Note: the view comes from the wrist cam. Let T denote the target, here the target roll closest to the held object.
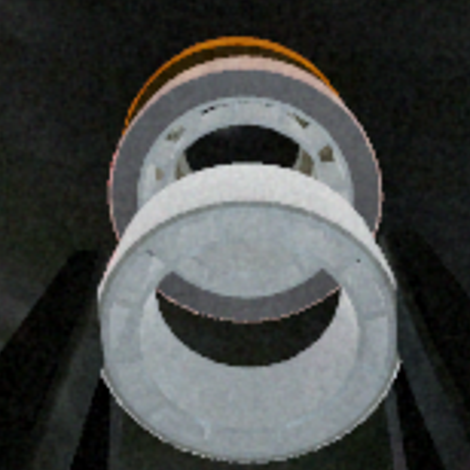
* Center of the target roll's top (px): [245, 200]
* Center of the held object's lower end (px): [248, 288]
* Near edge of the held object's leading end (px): [248, 162]
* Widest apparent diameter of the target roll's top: 275 px
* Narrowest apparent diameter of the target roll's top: 255 px
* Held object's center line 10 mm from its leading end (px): [248, 318]
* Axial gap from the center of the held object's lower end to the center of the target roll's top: 20.4 mm
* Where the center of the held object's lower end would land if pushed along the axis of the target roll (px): [247, 242]
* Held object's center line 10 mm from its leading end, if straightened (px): [248, 317]
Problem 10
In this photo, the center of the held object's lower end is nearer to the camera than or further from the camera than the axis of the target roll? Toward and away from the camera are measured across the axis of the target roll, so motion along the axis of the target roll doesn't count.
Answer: Further
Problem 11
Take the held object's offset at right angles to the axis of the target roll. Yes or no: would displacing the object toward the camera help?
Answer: Yes
